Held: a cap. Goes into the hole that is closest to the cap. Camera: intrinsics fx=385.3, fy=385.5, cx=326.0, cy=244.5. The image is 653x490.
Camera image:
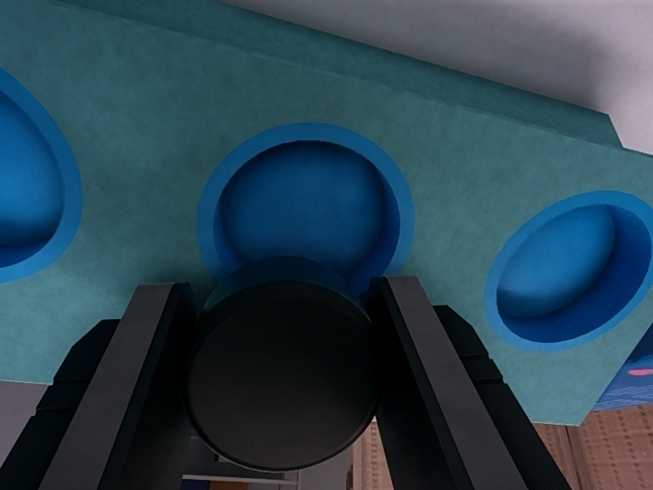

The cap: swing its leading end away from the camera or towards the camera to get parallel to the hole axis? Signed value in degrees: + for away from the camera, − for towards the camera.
-15

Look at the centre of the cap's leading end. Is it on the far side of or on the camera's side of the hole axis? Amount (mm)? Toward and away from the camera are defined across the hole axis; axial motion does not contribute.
17.0 mm to the far side

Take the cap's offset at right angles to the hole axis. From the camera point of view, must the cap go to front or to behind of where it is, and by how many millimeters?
To front, 17.0 mm

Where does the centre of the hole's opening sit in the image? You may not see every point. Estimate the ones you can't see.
[309, 235]

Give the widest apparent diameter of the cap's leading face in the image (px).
169

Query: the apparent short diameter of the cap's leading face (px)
156

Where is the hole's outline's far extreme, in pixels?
[313, 311]

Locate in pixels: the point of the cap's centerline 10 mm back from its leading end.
[284, 363]

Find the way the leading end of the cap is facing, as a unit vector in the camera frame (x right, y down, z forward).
[-0.11, -0.19, 0.97]

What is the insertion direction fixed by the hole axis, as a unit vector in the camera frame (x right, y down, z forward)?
[-0.11, -0.43, 0.89]

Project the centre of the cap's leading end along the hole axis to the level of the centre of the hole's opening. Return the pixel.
[283, 315]

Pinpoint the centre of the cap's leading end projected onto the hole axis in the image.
[312, 251]

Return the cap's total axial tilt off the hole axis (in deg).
15
